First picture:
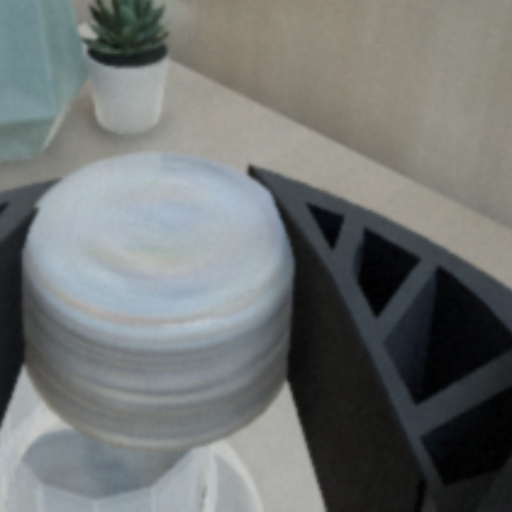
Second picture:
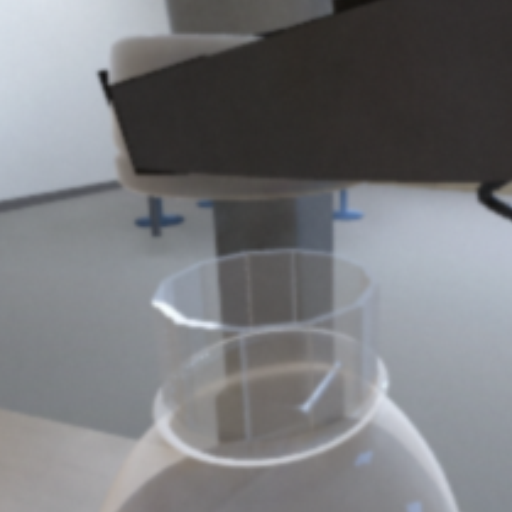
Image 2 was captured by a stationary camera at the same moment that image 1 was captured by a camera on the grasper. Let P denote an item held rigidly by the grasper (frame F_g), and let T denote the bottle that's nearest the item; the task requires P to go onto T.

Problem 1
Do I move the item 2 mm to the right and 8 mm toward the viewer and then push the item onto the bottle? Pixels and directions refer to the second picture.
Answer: Yes. It's already straight, so go ahead.
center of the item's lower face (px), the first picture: (157, 331)
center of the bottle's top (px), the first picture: (104, 400)
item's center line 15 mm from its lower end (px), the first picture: (158, 254)
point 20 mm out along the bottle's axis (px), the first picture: (102, 310)
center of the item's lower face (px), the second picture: (257, 174)
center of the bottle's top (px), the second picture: (273, 281)
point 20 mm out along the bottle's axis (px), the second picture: (268, 161)
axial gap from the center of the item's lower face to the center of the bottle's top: 17 mm
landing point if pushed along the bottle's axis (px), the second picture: (262, 265)
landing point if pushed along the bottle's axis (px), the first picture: (156, 404)
